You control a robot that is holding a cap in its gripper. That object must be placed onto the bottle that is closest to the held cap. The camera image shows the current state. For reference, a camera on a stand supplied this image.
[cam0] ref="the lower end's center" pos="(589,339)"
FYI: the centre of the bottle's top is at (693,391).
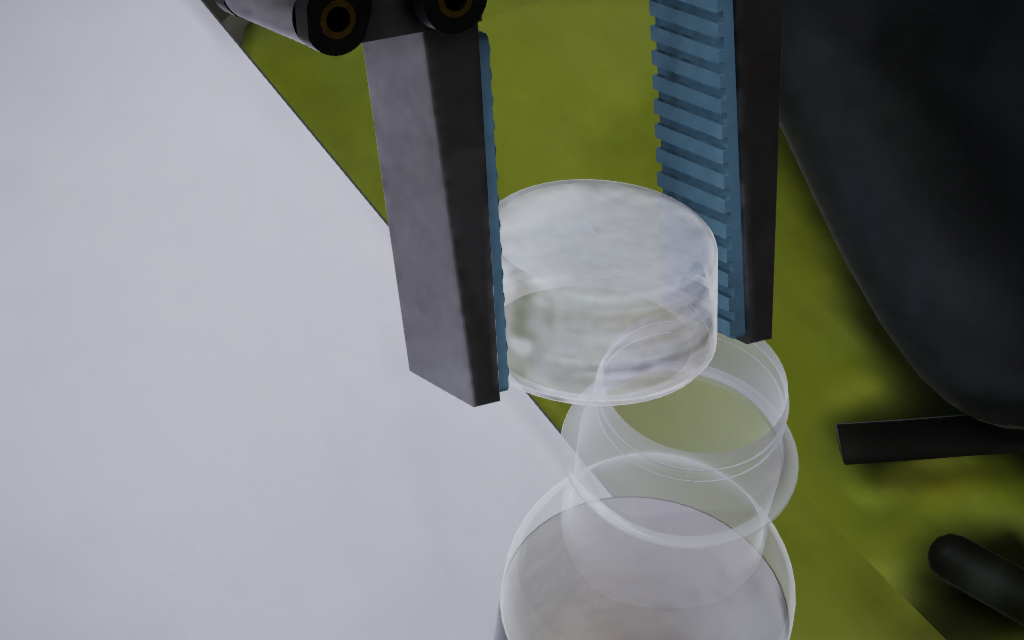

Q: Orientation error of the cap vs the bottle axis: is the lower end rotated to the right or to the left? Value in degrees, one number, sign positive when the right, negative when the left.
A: 6

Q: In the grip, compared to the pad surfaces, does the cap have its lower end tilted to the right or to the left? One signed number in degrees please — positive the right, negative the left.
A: 1

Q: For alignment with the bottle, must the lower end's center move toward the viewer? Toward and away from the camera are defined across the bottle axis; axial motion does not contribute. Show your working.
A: Lower end at (589,339), bottle at (693,391)
Gap along the axis ≈ 15.5 mm
Pushed straight on, it lands at (578,399)
Its miss has a component of 30.9 px toward the viewer
Scale that way ≈ 4.4 px/mm
Offset = 30.9 / 4.4 = 7.0 mm
Answer: No

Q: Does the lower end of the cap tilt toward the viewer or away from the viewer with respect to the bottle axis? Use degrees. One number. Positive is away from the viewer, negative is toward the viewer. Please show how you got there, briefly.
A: If it were straight, the cap would be seen about 42° from end-on
It's seen about 58° from end-on
Its tail end leans 58 - 42 = 16° away from the viewer, so its lower end points toward the viewer
Answer: -16

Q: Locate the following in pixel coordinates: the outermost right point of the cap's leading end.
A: (715,354)
